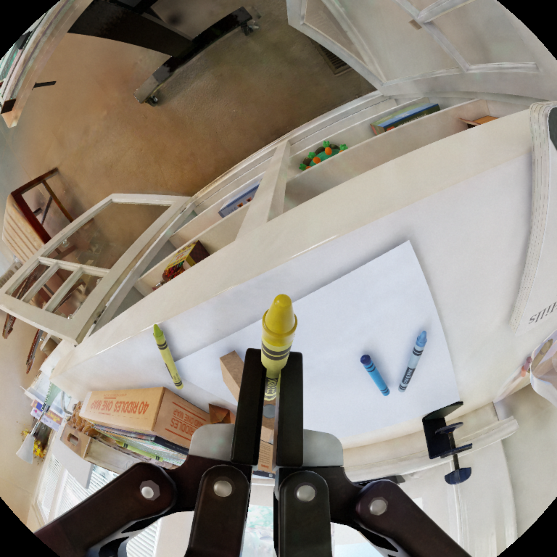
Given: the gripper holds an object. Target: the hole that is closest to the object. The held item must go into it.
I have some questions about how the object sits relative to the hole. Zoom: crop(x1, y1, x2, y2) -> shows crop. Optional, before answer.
crop(210, 340, 310, 440)
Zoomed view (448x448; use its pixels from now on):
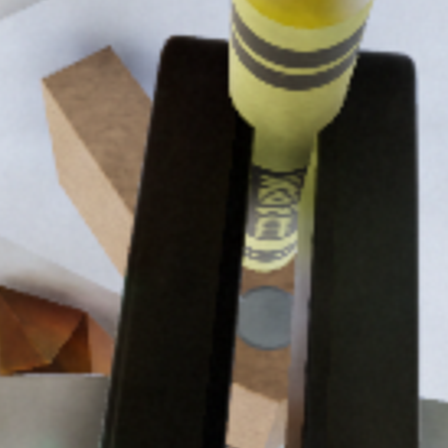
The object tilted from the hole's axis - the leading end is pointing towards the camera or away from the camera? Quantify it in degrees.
away, 12.8°
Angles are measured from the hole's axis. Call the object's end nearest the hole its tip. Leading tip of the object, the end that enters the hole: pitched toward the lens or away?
Away
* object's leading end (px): (263, 239)
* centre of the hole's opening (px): (267, 317)
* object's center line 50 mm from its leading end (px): (283, 113)
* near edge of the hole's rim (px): (262, 346)
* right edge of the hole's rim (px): (299, 323)
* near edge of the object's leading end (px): (257, 271)
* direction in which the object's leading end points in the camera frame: [-0.07, 0.62, 0.78]
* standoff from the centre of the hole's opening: 27.7 mm
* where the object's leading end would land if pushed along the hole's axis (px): (250, 316)
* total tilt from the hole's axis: 12.8°
